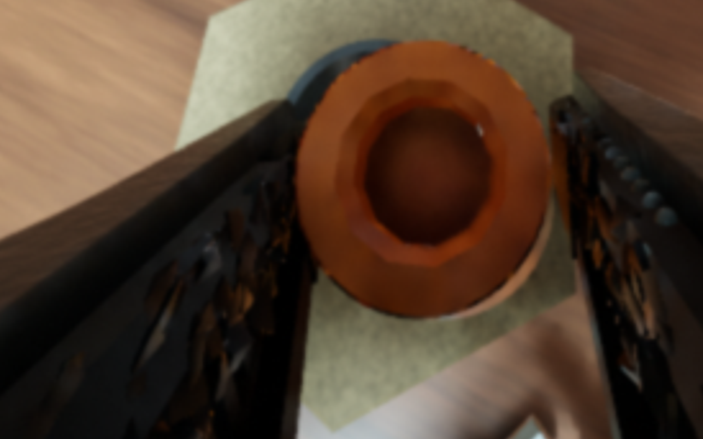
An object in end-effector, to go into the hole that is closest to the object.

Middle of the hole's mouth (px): (370, 137)
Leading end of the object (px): (443, 188)
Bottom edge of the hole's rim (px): (364, 237)
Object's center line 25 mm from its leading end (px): (424, 169)
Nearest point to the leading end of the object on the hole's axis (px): (341, 118)
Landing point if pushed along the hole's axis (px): (455, 195)

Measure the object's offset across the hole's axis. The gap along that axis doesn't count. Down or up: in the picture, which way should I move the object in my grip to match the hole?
up

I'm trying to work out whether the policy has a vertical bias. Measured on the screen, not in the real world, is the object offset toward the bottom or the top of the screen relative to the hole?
Bottom

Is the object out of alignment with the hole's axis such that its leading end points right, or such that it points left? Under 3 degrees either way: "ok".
ok

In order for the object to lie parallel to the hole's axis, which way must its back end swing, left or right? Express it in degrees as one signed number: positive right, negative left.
-1
